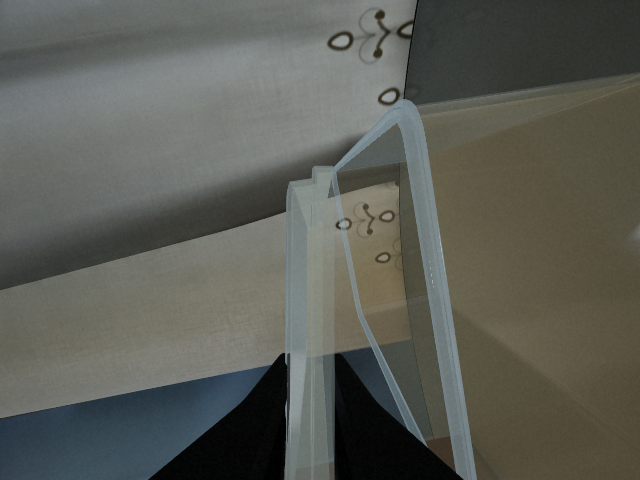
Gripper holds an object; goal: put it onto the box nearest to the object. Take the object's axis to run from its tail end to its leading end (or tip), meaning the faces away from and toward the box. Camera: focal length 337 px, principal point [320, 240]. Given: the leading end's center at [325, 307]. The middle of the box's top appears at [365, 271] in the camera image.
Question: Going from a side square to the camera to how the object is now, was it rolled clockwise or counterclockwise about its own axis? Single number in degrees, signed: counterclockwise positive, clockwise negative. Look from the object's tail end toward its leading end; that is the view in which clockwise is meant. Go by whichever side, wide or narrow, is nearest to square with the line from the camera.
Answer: -8.7
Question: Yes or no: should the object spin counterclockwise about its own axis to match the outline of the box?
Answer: no
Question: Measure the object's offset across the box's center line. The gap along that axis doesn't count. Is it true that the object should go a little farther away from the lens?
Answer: No
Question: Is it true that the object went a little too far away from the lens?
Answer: Yes
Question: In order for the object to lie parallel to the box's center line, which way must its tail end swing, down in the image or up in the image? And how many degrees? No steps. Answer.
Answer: 11.5° down
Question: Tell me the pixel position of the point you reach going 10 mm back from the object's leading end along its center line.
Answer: [306, 307]
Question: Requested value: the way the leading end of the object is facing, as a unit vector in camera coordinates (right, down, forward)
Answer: [1.00, 0.00, 0.01]
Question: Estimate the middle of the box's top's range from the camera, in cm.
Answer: 15.3 cm
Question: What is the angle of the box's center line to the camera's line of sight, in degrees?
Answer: 82.4
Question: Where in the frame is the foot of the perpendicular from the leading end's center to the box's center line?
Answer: [319, 281]
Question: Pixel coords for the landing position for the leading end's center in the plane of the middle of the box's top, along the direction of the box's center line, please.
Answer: [364, 299]
